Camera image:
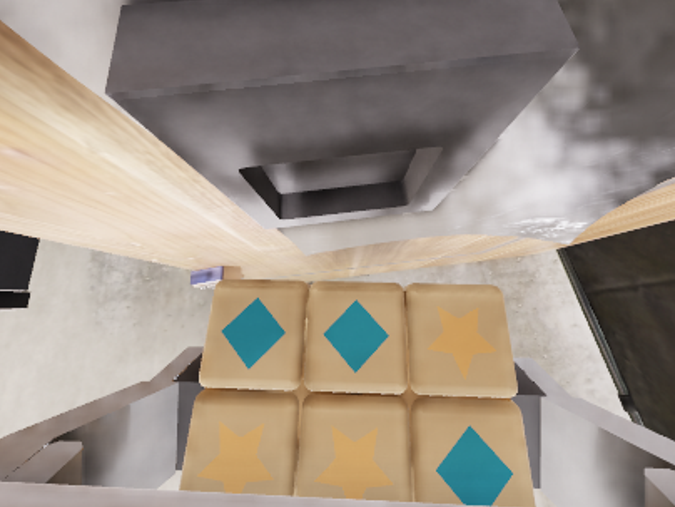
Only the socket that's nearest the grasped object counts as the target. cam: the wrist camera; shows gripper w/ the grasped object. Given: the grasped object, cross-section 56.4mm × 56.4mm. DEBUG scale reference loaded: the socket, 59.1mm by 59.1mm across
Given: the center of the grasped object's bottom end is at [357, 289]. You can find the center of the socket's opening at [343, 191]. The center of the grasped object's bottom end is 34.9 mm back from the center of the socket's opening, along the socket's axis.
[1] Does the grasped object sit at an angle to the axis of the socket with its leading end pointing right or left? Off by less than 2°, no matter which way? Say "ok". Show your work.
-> Leading end at [357, 289]
30 mm back along its center line: [355, 421]
If it were straight, that would be at [372, 419]
The difference has a component of 17.4 px left
At about 4.15 px/mm, that's 17.4 / 4.15 = 4.2 mm
Its rear end leans asin(4.2 / 30) = 8° that way, so its leading end points right
Final answer: Right
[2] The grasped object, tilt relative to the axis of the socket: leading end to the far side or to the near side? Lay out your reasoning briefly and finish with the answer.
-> If it were straight, the grasped object would be seen about 88° from end-on
It's seen about 87° from end-on
Its rear end leans 88 - 87 = 1° to the near side, so its leading end points to the far side
Final answer: Far side
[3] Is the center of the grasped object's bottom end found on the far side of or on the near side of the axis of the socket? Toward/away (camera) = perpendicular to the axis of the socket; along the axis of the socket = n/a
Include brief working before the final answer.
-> Leading end at [357, 289], socket at [343, 191]
Gap along the axis ≈ 34.9 mm
Pushed straight in, it lands at [343, 172]
Its miss has a component of 18.7 px to the near side
Scale that way ≈ 1.04 px/mm
Offset = 18.7 / 1.04 = 18.0 mm
Final answer: Near side
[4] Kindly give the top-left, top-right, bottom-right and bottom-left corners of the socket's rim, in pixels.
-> [235, 168], [444, 145], [408, 205], [280, 220]
